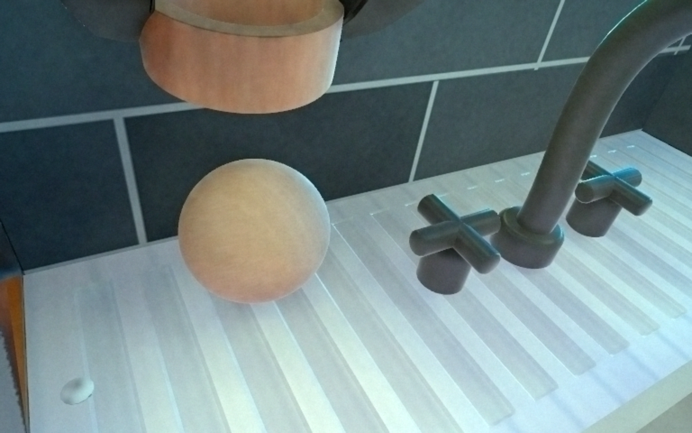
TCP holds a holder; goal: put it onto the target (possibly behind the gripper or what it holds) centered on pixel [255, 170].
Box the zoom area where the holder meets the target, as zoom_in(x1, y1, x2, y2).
zoom_in(80, 0, 390, 310)
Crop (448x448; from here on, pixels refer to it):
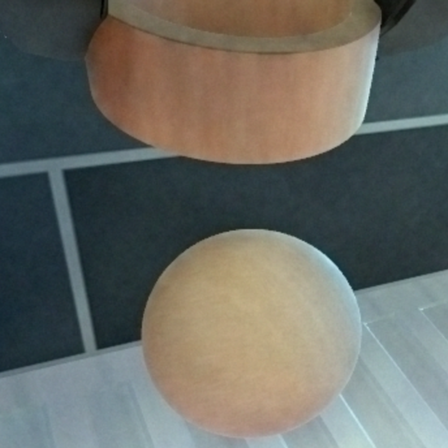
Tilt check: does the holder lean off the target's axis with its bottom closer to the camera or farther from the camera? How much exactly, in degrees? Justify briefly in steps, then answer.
If it were straight, the holder would be seen about 69° from end-on
It's seen about 62° from end-on
Its top leans 69 - 62 = 7° closer to the camera, so its bottom points farther from the camera
Answer: 7 degrees farther
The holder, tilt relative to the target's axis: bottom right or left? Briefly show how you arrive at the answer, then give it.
Bottom at (234, 88)
10 mm back along its center line: (235, 24)
If it were straight, that would be at (233, 20)
The difference has a component of 2.1 px right
At about 7.14 px/mm, that's 2.1 / 7.14 = 0.3 mm
Its top leans asin(0.3 / 10) = 2° that way, so its bottom points left
Answer: Left
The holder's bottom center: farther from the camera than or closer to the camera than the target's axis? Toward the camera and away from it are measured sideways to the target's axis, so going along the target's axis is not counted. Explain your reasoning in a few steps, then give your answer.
Bottom at (234, 88), target at (253, 246)
Gap along the axis ≈ 28.1 mm
Pushed straight on, it lands at (236, 242)
Its miss has a component of 3.4 px farther from the camera
Scale that way ≈ 3.07 px/mm
Offset = 3.4 / 3.07 = 1.1 mm
Answer: Farther
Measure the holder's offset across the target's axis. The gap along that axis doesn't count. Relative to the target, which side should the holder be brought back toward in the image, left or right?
Right
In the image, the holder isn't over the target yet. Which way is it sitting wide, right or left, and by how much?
Left, 2.9 mm
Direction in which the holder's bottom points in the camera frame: [-0.17, 0.70, 0.70]
